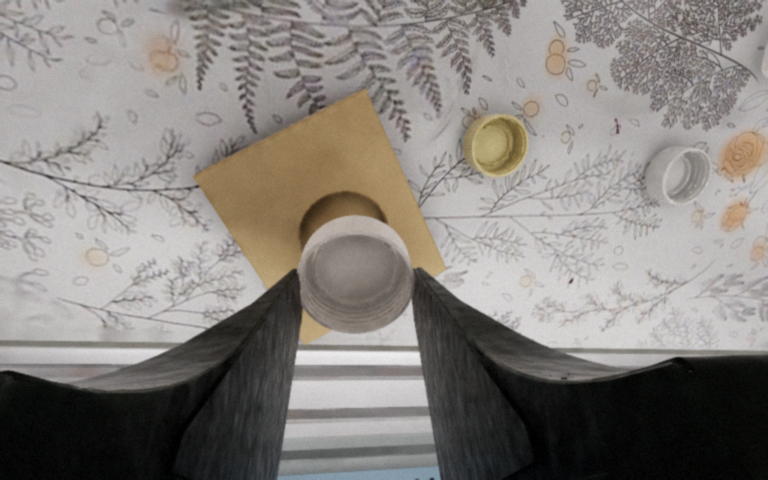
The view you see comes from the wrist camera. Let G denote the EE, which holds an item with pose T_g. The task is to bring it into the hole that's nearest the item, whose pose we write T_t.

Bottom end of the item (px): (355, 263)
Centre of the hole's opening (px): (345, 236)
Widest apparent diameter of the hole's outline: 92 px
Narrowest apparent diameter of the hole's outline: 86 px
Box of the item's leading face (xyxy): [302, 214, 407, 307]
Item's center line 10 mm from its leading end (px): (355, 276)
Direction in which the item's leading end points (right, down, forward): [-0.07, -0.41, 0.91]
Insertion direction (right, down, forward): [-0.21, -0.30, 0.93]
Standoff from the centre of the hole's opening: 32.7 mm
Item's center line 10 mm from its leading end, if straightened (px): (359, 273)
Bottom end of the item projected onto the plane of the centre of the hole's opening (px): (345, 237)

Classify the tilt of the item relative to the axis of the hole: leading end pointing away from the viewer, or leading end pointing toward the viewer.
Toward

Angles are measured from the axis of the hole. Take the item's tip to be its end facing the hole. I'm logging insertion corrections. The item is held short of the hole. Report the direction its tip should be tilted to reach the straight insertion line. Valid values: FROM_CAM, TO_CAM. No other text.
FROM_CAM

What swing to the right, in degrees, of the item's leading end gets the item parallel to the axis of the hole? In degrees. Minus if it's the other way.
-10

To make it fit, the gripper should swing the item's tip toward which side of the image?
Left

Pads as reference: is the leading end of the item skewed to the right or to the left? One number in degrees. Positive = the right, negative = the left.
0
